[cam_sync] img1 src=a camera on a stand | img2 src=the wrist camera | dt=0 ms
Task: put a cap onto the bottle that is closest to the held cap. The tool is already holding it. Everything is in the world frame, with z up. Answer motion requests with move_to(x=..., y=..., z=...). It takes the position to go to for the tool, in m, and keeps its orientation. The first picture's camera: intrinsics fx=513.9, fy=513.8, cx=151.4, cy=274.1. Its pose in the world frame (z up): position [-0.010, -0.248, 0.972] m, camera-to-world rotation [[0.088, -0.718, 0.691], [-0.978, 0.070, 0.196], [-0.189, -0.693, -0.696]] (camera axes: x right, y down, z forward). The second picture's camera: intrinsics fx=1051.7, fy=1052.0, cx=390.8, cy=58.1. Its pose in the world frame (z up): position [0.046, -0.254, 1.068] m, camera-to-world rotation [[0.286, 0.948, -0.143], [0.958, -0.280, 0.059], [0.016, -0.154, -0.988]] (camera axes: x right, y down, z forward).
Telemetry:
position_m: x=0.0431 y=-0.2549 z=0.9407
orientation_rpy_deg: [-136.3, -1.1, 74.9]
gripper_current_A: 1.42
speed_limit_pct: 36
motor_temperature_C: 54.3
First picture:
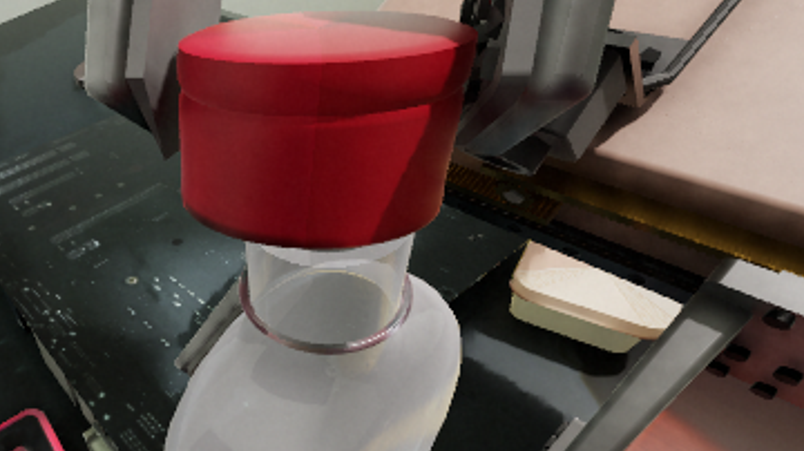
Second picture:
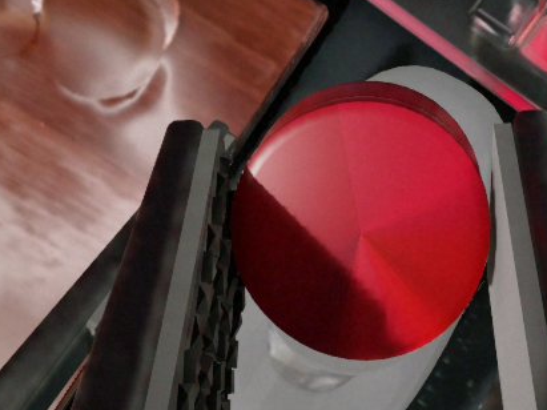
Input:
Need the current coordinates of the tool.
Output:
x=0.0431 y=-0.2549 z=0.9407
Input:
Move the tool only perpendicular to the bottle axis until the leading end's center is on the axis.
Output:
move_to(x=0.0533, y=-0.2597, z=0.9407)
